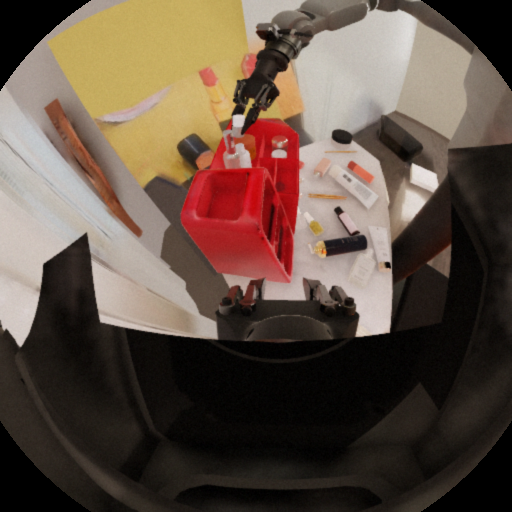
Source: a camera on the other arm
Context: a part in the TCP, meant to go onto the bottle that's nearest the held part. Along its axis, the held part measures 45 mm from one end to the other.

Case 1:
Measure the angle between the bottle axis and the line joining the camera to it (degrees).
56°
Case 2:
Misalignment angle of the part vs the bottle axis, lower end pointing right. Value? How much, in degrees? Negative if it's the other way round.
-11
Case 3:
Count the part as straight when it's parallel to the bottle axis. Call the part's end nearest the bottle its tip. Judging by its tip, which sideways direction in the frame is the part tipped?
Left
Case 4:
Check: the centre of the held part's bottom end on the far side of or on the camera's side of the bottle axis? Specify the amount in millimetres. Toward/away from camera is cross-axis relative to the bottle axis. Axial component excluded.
Can't tell exactly from this view: probably between 11.0 mm to the camera's side and 6.0 mm to the far side. I'd look again from closer, or from another side.
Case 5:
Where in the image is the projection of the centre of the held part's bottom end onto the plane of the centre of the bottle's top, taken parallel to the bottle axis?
(239, 145)
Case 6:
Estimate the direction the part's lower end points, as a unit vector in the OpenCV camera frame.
[-0.07, 0.60, 0.80]
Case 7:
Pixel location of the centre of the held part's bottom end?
(238, 135)
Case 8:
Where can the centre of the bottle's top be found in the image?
(239, 145)
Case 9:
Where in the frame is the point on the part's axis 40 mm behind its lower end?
(238, 118)
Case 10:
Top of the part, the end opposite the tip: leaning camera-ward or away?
Away
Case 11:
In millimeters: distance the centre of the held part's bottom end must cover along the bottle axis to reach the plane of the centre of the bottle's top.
Hard to tell from this far: probably 2 to 50 mm. A closer look would help.
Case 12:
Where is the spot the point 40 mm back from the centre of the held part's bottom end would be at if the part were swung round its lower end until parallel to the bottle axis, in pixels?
(235, 119)
